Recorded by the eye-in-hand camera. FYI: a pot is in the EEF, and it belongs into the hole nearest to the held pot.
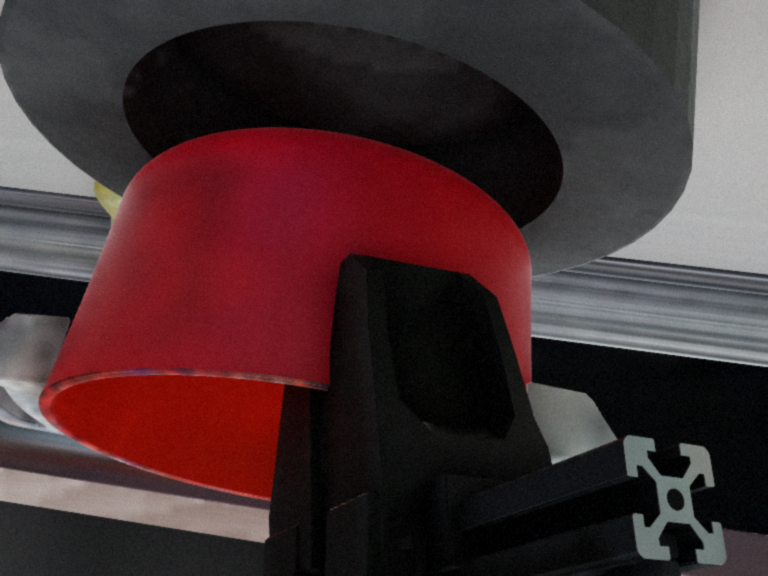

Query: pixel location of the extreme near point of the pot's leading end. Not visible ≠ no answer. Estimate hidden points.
[351, 127]

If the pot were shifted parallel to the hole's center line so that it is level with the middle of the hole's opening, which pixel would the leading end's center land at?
[340, 182]

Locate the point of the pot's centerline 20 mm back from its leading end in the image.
[314, 321]

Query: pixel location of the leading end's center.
[330, 230]

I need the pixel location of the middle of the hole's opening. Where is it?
[342, 158]

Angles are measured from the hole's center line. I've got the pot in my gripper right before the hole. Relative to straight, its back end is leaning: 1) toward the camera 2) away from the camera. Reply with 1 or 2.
1

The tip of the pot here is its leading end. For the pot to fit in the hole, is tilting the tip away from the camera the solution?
No

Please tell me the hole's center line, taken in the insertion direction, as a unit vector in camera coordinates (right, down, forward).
[0.16, -0.93, 0.35]

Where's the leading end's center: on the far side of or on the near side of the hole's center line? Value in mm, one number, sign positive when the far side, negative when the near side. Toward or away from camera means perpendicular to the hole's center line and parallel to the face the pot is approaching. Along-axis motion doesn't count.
+10.4

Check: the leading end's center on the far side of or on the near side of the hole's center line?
far side

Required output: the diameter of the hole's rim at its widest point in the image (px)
446 px

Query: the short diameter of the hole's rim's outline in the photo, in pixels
213 px

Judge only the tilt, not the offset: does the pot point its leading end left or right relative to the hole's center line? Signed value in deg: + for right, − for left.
-1

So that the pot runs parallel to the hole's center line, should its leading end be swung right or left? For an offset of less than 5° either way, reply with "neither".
neither
